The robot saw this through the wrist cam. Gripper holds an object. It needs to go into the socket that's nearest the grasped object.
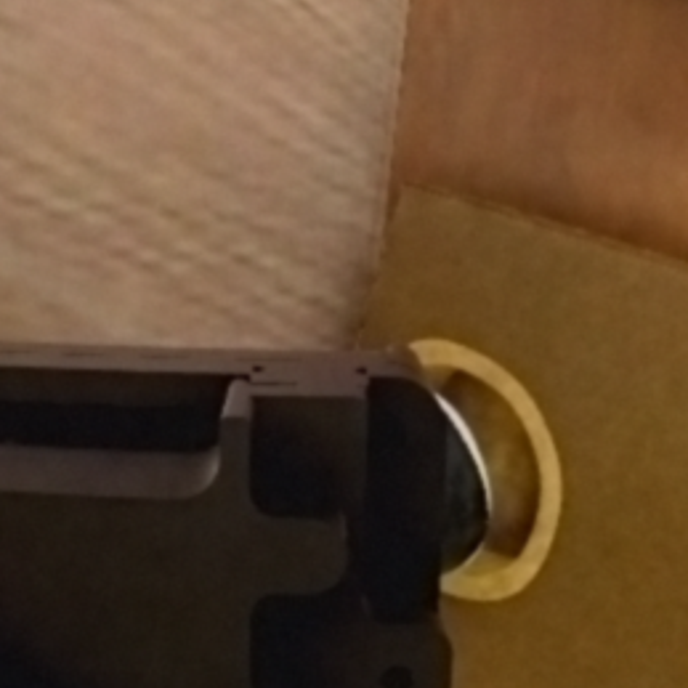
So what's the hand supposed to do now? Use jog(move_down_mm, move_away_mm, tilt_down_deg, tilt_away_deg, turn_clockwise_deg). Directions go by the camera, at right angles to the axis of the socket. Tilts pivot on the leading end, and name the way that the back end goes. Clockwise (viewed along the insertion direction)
jog(0.3, -0.2, -2, -18, 0)
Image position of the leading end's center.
(434, 472)
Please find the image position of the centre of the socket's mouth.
(455, 469)
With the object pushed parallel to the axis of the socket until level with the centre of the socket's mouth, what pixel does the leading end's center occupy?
(454, 468)
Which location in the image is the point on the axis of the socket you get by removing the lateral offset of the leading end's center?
(435, 474)
